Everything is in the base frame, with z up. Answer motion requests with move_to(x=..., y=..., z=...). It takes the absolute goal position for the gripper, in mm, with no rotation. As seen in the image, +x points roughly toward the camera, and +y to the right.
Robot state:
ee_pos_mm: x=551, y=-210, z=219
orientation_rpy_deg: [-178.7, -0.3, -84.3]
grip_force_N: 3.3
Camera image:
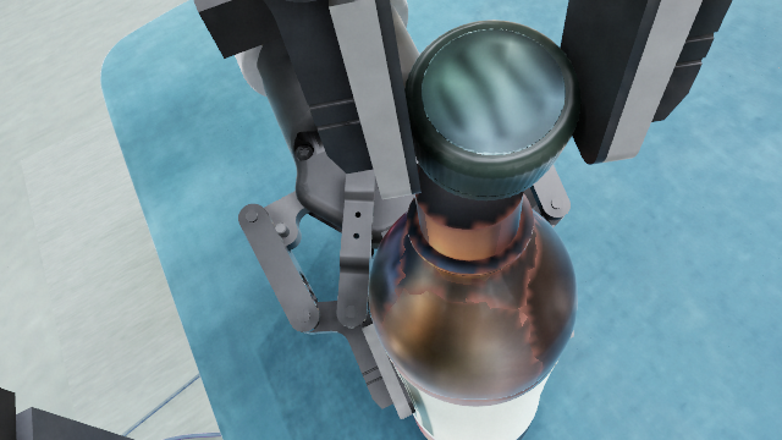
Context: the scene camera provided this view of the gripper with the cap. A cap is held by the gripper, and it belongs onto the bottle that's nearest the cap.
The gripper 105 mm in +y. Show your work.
Now at x=551, y=-210, z=219
Move by x=0, y=105, z=0
x: 551 + 0 = 551
y: -210 + 105 = -105
z: 219 + 0 = 219
So: move_to(x=551, y=-105, z=219)
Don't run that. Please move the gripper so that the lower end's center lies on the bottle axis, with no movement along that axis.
move_to(x=548, y=-213, z=219)
